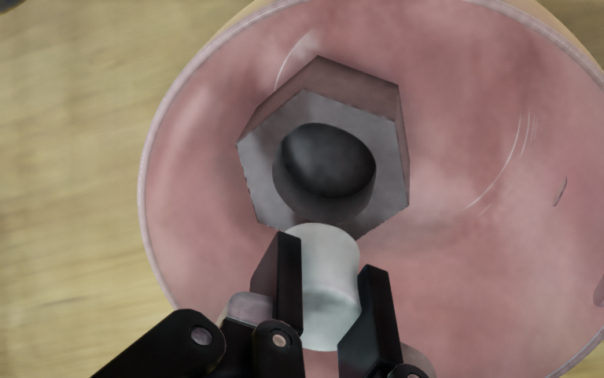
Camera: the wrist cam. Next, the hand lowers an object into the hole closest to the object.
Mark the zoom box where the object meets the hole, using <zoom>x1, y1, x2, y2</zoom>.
<zoom>160, 58, 480, 378</zoom>
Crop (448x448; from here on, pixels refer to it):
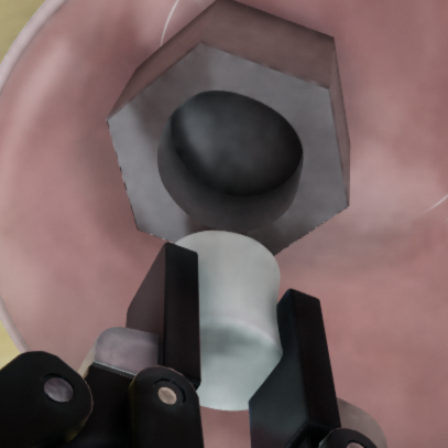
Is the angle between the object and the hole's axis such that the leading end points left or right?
left
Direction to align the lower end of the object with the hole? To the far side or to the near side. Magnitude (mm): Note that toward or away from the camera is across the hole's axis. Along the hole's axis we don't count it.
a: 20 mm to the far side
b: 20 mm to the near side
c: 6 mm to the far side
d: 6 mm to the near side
b
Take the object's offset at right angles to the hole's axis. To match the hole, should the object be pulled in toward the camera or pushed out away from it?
Pulled in
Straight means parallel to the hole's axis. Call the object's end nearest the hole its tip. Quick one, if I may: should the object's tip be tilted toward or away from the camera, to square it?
Away
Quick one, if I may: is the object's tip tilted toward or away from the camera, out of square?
Toward
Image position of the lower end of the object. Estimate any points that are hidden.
(216, 272)
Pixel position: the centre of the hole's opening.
(227, 163)
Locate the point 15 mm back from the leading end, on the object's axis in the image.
(215, 321)
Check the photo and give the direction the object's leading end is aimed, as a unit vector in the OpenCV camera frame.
[0.03, -0.62, 0.78]
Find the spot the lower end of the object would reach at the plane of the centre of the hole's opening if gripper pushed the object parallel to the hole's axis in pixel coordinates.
(224, 240)
